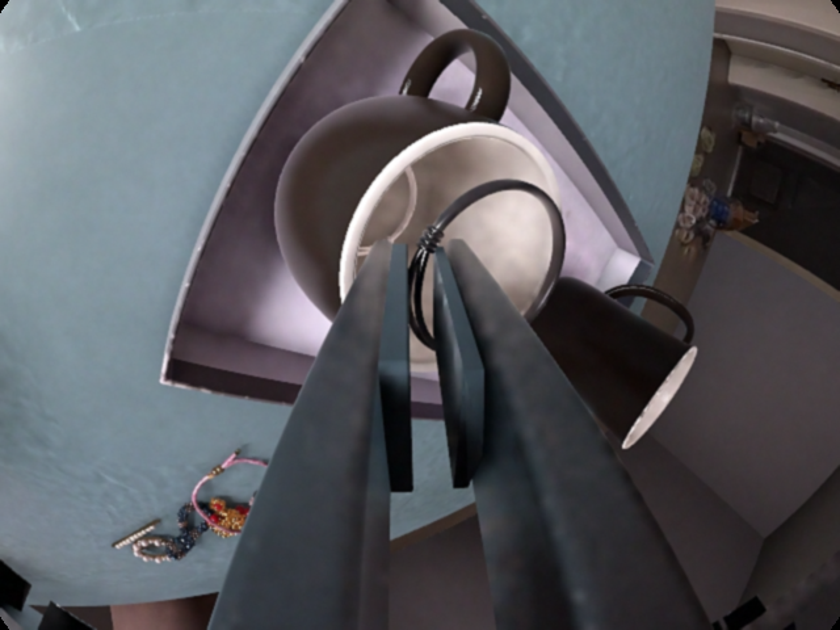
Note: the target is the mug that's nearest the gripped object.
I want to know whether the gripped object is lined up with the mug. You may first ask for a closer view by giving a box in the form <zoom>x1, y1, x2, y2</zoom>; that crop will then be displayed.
<zoom>140, 0, 620, 480</zoom>
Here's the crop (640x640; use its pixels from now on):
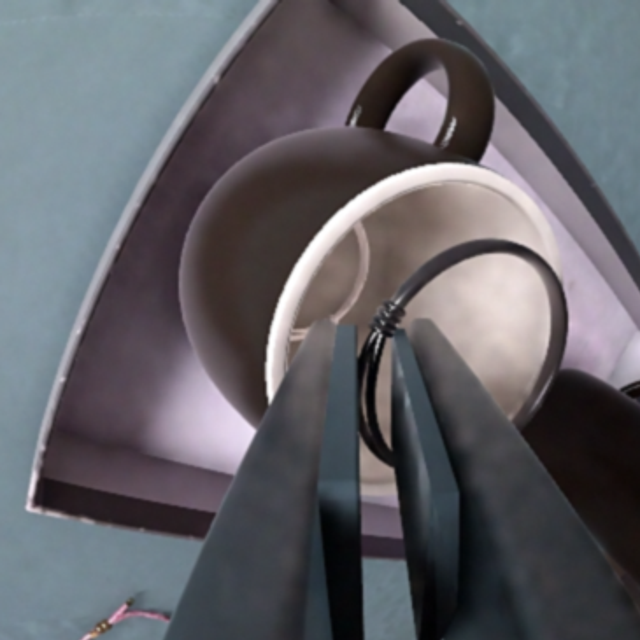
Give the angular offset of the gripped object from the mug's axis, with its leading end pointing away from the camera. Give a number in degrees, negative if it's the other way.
1
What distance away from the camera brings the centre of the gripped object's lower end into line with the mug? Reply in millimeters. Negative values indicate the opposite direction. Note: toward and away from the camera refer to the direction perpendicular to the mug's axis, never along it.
3
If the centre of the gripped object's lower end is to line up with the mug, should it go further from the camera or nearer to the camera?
further
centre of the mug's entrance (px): (445, 350)
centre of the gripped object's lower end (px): (464, 365)
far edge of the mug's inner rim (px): (521, 401)
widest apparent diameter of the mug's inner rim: 326 px
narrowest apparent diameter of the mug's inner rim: 240 px
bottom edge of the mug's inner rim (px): (357, 483)
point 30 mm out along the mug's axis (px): (559, 427)
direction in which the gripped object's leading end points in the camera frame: [-0.48, -0.49, 0.72]
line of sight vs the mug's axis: 46°
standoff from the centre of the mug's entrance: 9 mm
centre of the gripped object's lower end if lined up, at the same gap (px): (475, 369)
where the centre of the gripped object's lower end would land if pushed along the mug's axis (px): (434, 345)
